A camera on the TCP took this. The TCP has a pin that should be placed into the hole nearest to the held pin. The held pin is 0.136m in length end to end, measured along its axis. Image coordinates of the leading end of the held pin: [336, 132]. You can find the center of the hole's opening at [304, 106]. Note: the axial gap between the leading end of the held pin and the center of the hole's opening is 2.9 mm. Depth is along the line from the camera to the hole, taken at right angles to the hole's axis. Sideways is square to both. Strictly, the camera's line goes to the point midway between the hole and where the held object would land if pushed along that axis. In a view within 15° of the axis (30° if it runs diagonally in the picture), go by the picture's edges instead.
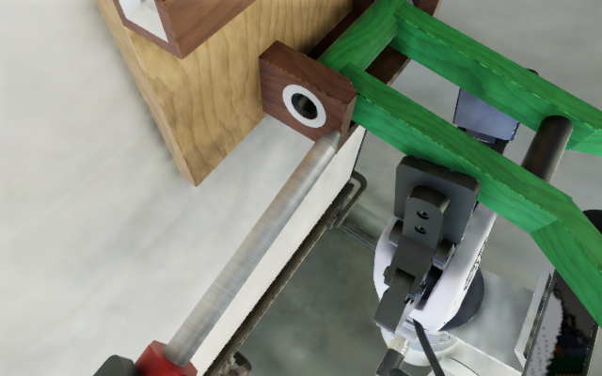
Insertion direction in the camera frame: [0.58, -0.71, 0.40]
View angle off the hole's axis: 56.8°
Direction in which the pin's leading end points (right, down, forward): [0.56, -0.79, 0.24]
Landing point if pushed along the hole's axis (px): [340, 127]

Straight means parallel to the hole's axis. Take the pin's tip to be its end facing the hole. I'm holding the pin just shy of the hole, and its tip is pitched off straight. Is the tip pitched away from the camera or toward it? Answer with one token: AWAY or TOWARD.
TOWARD

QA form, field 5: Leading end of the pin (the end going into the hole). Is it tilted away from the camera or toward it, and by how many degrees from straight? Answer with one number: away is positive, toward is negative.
-9.0°

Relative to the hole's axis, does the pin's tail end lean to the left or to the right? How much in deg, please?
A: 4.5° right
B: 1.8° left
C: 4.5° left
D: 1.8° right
A

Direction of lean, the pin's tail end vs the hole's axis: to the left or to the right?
Right
